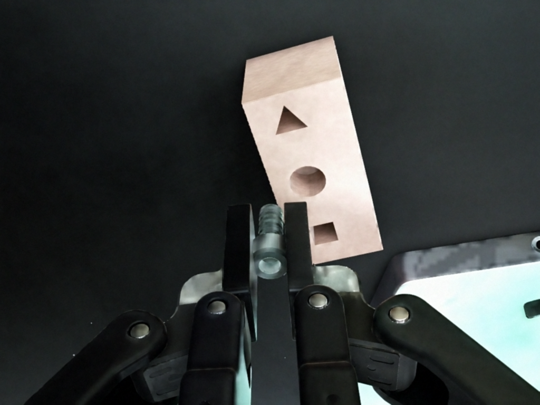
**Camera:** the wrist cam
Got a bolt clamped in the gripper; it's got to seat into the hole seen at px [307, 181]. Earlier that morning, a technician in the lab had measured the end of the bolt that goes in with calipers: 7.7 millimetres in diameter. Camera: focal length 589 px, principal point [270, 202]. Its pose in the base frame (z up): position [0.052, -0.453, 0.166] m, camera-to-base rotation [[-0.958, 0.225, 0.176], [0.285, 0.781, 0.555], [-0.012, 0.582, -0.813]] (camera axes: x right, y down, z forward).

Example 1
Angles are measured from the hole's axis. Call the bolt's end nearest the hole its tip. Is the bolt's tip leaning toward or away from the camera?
It's leaning toward the camera.

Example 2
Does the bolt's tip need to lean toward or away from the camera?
It needs to lean away from the camera.

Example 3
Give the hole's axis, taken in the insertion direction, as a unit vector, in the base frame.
[0.00, 0.00, -1.00]
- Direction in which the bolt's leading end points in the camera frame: [0.02, -0.61, 0.80]

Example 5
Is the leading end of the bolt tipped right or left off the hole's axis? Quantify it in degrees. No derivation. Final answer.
0 degrees

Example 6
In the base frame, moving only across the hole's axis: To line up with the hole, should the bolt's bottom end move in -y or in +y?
+y

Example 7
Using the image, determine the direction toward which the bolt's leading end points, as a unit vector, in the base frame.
[-0.01, -0.03, -1.00]
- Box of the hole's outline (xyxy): [289, 166, 326, 196]
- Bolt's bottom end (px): [271, 213]

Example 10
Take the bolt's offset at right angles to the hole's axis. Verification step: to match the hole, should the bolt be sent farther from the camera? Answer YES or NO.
YES

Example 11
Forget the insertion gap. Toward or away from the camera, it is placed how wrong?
Too much toward the camera
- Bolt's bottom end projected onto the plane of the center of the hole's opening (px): [271, 179]
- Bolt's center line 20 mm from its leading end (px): [270, 254]
